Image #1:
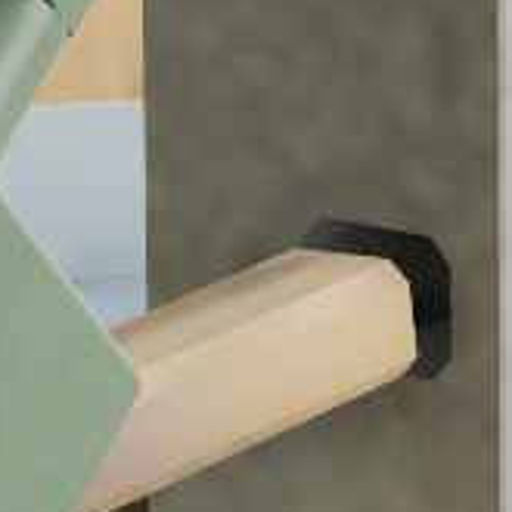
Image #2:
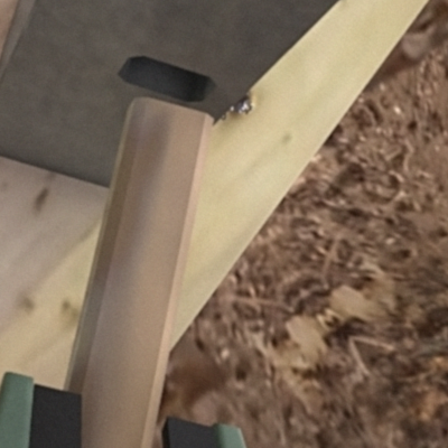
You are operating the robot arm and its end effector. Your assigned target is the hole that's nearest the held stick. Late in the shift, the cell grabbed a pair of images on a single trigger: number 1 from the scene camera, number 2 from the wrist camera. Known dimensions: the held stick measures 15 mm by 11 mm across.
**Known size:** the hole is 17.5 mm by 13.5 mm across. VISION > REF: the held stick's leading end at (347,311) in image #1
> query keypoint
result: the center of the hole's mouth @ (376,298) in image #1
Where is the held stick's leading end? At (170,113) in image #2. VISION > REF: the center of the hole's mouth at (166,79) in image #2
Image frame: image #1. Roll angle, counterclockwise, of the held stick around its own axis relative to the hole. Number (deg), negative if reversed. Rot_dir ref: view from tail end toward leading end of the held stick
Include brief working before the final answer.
Across its leading end, its midline runs from (341,253) to (354,369)
Matched to the hole, that would run from (344,254) to (351,369)
So it's rolled about 3° counterclockwise
So: +3
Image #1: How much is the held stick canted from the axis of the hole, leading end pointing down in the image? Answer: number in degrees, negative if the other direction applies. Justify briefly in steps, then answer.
Leading end at (347,311)
20 mm back along its center line: (206,375)
If it were straight, that would be at (202,355)
The difference has a component of 20.3 px down in the image
At about 11.3 px/mm, that's 20.3 / 11.3 = 1.8 mm
Its tail end leans asin(1.8 / 20) = 5° that way, so its leading end points up in the image
So: -5
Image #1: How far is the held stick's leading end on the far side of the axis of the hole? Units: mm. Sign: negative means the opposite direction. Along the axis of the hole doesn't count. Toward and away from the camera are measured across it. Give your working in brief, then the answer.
Image #1: leading end at (347,311), hole at (376,298)
Image #2: leading end at (170,113), hole at (166,79)
Let g be the gap along the axis, d the offset away from image #1's camera, and s the offset downward in image #1
s ≈ 0.4 mm
In image #1 it looks 2.8 mm out along the axis: 0.67 g + 0.74 d = 2.8
In image #2 it looks 2.1 mm across the axis (right is positive): -0.98 d + 0.17 s = 2.1
Solving: g = 6.5 mm, d = -2.1 mm
So: -2.1
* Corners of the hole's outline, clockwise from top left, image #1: (302,212), (450,240), (451,385), (303,354)
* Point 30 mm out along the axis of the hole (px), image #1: (158,364)
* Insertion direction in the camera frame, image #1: [0.65, -0.16, 0.74]
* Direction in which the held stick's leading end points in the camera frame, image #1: [0.63, -0.25, 0.74]
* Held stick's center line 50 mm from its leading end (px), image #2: (108,404)
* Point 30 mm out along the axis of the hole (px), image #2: (131,235)
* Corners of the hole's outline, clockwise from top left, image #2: (132,51), (221,80), (198,105), (113,78)
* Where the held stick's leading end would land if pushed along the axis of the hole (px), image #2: (177,82)
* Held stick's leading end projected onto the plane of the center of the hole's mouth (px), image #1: (393,297)
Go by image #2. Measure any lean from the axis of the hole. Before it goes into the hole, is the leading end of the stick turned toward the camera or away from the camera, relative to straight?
toward
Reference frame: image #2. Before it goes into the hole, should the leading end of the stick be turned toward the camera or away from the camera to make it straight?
away
